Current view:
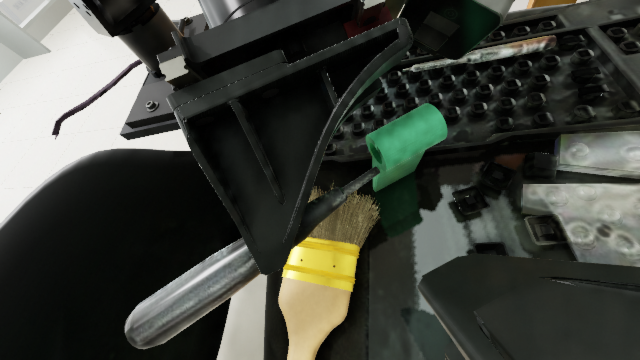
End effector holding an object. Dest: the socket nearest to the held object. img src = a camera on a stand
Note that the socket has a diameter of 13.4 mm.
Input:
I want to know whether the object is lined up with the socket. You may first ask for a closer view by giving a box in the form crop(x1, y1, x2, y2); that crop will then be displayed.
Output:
crop(330, 120, 430, 220)
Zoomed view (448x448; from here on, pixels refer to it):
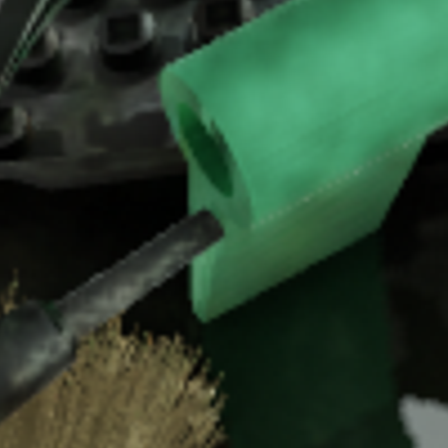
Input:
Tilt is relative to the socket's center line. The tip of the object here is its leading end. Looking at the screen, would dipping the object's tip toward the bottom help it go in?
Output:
Yes
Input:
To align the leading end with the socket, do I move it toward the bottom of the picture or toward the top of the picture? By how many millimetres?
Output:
up, 8.2 mm
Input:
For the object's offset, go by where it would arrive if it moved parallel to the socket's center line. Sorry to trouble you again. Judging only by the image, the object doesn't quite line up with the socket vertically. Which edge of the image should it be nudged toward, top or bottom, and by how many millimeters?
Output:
Top, 8.2 mm
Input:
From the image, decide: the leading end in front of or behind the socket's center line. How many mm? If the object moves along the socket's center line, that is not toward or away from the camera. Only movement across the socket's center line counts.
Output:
Unclear from this view: somewhere between 7.0 mm in front and 3.0 mm behind. I'd look again from closer, or from another side.
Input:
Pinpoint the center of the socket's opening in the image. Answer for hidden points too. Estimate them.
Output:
[204, 150]
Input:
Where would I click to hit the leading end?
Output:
[214, 222]
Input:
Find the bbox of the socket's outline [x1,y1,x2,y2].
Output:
[176, 101, 233, 198]
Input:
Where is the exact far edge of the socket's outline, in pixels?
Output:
[194, 157]
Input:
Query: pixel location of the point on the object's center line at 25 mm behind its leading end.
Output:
[41, 339]
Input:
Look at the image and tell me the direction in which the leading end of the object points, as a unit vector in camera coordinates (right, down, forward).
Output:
[0.83, -0.56, 0.02]
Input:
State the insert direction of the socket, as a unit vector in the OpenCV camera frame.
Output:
[0.88, -0.48, 0.00]
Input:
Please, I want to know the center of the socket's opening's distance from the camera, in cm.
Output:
14.3 cm
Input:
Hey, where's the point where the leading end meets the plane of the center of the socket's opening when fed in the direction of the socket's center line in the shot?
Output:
[242, 206]
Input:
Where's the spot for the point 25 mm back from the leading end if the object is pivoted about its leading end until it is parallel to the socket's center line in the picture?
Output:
[30, 322]
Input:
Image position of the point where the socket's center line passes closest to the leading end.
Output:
[177, 165]
